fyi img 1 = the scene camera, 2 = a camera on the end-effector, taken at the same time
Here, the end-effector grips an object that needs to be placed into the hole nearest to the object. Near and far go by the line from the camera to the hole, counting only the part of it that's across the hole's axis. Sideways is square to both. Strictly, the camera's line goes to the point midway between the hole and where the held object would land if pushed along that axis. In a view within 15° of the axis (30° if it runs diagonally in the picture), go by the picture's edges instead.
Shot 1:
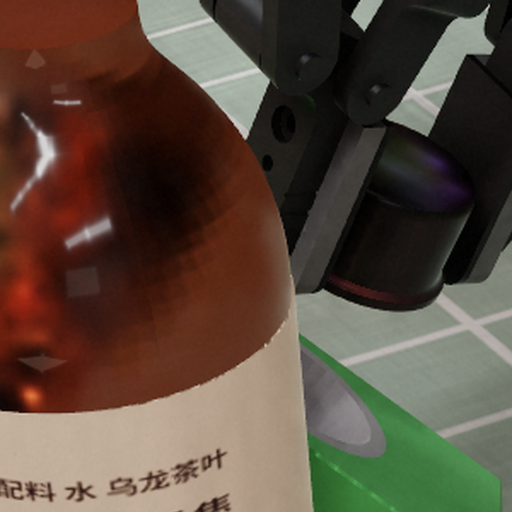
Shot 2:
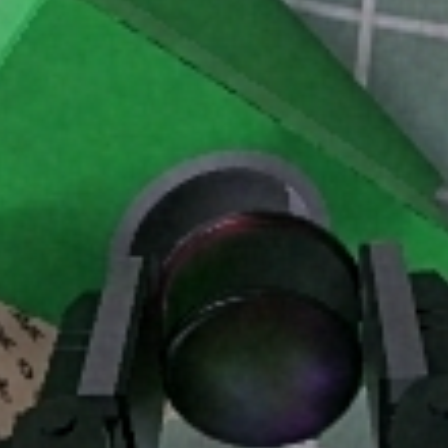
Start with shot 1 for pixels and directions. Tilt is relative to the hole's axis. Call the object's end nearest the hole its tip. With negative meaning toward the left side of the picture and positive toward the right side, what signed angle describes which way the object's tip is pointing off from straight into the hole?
+11°
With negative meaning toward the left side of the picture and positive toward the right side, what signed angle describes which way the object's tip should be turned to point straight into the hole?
-11°
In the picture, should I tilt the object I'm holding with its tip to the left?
Yes
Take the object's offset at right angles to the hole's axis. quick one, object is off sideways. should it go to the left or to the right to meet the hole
to the right
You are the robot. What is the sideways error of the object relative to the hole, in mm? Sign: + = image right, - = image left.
-5.2 mm
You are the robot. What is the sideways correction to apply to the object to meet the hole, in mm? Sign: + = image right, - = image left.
+5.2 mm
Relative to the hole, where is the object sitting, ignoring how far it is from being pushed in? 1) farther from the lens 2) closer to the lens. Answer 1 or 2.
1
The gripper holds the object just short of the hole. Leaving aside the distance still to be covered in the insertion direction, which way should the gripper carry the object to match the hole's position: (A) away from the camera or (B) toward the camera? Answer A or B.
B
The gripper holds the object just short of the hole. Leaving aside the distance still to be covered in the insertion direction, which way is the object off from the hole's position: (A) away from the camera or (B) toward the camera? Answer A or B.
A
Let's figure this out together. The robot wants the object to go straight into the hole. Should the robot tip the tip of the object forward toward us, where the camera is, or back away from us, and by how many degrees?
Forward toward us, 14 degrees.
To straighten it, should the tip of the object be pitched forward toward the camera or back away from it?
The tip should be pitched forward toward the camera.
